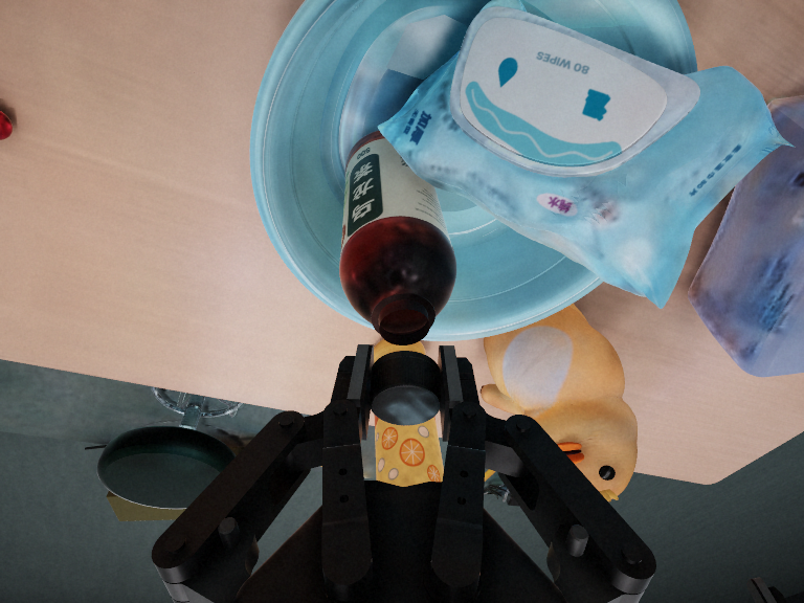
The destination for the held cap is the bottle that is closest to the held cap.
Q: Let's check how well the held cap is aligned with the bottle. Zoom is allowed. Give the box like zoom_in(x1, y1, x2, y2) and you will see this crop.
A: zoom_in(300, 240, 510, 450)
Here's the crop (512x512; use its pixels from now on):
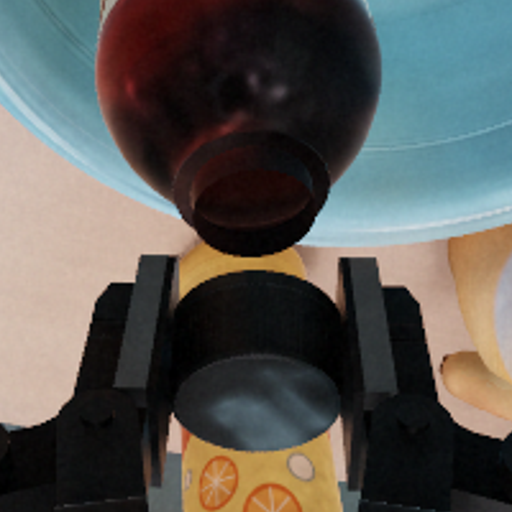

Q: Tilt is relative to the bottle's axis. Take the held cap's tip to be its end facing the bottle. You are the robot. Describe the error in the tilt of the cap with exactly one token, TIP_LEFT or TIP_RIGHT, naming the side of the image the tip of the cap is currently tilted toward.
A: TIP_RIGHT

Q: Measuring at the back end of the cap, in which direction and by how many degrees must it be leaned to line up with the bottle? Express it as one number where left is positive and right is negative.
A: -5°

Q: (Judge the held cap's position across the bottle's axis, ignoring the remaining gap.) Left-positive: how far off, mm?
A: 2 mm

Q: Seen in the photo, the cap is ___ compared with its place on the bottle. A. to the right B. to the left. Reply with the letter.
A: B

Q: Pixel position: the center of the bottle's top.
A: [251, 191]

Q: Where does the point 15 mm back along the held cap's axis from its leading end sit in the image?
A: [256, 394]

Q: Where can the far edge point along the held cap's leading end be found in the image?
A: [263, 377]

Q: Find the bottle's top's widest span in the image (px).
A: 157 px

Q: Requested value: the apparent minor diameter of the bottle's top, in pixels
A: 113 px

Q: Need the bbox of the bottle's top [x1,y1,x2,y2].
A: [173, 131, 329, 245]

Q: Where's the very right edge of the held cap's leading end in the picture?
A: [342, 322]

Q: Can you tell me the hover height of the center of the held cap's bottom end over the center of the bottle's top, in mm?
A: 34 mm

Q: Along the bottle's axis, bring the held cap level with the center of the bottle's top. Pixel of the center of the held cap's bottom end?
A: [243, 197]
